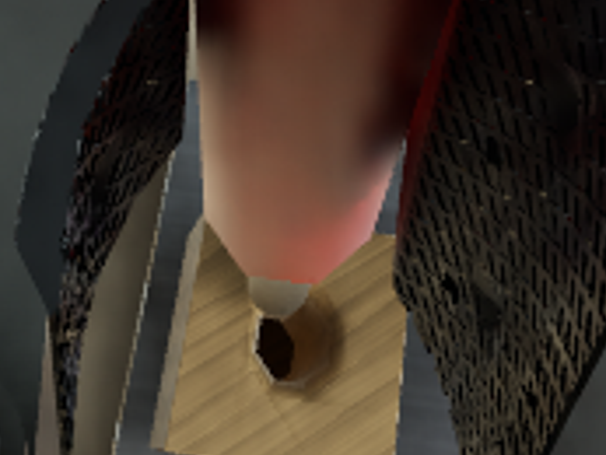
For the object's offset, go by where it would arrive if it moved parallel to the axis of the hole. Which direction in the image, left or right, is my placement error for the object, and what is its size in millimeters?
Left, 3 mm
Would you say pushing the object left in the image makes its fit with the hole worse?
Yes
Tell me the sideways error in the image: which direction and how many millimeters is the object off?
Left, 3 mm
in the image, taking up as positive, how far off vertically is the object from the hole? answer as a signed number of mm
+7 mm
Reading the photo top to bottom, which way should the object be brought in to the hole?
Toward the bottom
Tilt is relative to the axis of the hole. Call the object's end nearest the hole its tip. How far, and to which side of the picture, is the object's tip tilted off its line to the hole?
7° to the right
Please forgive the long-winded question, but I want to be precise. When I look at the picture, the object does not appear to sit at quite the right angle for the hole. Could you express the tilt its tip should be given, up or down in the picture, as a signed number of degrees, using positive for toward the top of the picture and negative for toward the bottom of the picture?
+7°
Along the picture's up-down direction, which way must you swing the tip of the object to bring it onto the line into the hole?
Upward
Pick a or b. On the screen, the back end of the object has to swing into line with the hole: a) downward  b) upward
a
